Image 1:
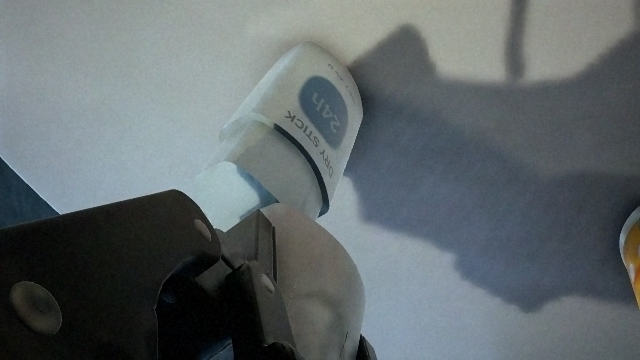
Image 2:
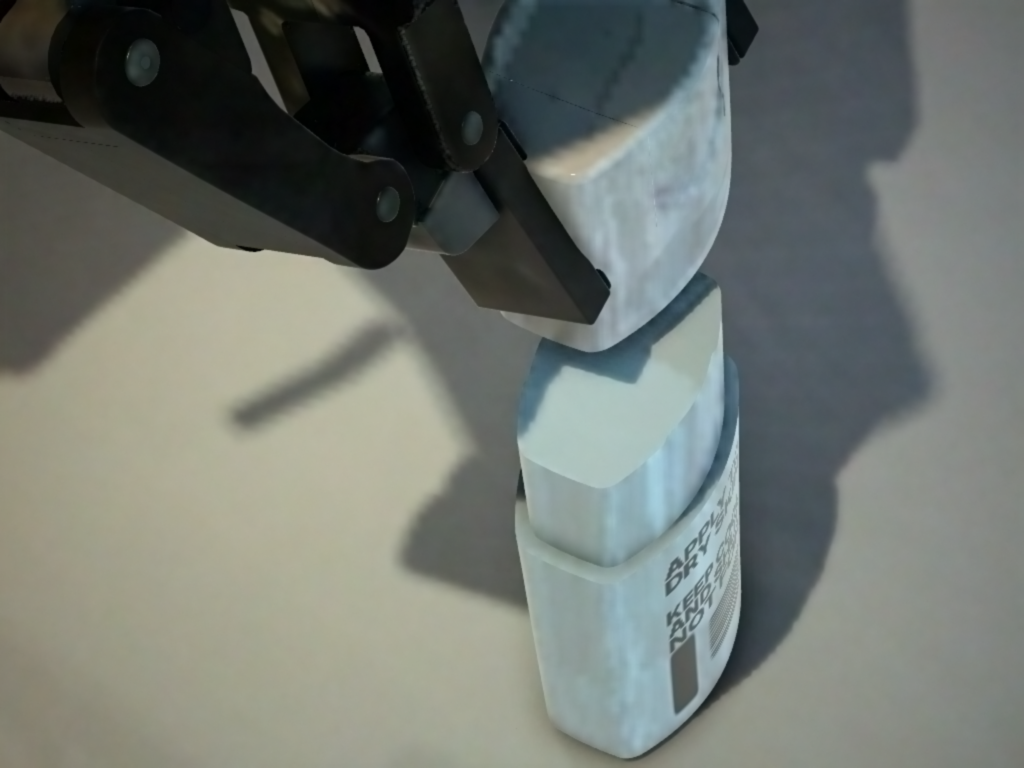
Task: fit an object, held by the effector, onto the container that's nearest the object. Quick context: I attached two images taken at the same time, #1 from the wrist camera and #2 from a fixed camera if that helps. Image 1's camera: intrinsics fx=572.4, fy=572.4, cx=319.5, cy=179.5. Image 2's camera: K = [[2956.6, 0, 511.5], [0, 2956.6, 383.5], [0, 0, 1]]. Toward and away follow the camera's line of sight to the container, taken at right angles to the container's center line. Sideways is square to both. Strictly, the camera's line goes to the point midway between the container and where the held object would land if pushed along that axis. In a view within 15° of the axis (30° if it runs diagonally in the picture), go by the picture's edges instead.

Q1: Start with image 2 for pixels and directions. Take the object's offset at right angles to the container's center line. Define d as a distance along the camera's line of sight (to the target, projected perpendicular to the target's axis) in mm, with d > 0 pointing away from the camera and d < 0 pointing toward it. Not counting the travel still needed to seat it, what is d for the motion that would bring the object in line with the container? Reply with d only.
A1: -20.8
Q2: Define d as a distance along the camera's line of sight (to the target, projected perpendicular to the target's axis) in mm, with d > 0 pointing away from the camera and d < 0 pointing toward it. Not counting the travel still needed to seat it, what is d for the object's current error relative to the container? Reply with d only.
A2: 20.8
